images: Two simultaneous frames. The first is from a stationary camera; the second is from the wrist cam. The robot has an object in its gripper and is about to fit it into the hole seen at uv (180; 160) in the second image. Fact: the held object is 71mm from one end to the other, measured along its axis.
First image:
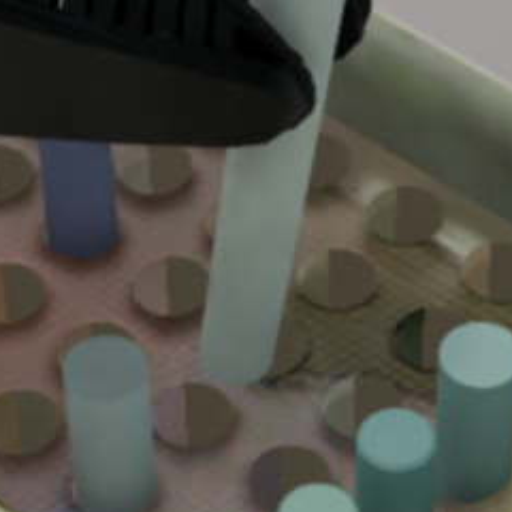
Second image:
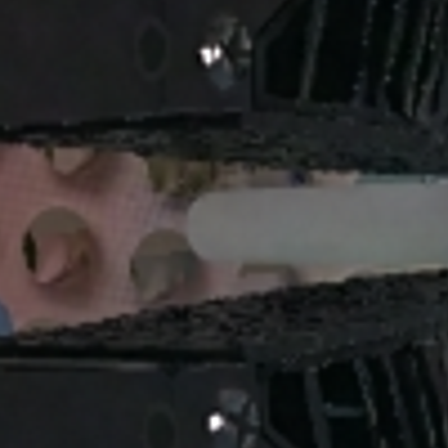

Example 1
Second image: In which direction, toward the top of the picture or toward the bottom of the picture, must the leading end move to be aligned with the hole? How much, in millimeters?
7.9 mm up
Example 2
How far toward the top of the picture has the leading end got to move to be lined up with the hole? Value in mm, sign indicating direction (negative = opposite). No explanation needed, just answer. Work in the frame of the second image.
7.9
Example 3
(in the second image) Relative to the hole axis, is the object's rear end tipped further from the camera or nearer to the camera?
Further
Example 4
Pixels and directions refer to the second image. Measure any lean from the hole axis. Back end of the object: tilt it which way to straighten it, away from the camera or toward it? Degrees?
Toward the camera, 9°
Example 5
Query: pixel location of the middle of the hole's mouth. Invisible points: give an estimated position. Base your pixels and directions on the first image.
(266, 345)
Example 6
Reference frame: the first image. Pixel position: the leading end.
(235, 356)
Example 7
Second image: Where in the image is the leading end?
(212, 226)
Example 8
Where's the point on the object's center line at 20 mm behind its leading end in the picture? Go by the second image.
(313, 224)
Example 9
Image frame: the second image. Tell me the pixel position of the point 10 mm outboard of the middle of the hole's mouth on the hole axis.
(215, 153)
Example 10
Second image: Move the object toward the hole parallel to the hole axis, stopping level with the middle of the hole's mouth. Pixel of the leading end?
(188, 230)
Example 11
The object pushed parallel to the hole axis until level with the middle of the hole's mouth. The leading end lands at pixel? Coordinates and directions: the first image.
(237, 397)
